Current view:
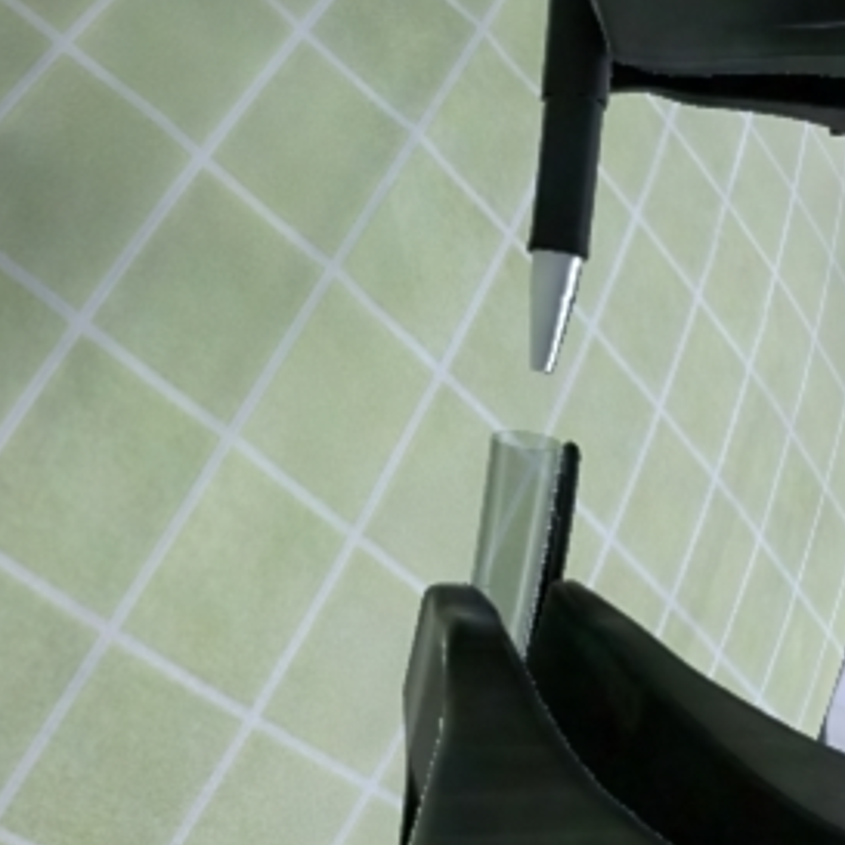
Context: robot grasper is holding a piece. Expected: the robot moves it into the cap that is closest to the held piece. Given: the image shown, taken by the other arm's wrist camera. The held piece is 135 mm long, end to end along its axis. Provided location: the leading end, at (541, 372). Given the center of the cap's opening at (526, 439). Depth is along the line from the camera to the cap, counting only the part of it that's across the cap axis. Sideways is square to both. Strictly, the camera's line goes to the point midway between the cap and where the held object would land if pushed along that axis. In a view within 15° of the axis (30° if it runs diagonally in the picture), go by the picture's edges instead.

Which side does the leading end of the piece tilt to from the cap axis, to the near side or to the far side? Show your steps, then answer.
If it were straight, the piece would be seen about 81° from end-on
It's seen about 91° from end-on
Its tail end leans 91 - 81 = 10° to the far side, so its leading end points to the near side
Answer: Near side
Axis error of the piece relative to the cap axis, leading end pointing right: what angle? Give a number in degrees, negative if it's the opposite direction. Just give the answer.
-2
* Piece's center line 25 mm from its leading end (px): (566, 186)
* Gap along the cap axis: 8.9 mm
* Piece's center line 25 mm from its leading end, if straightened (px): (559, 180)
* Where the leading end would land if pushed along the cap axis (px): (532, 438)
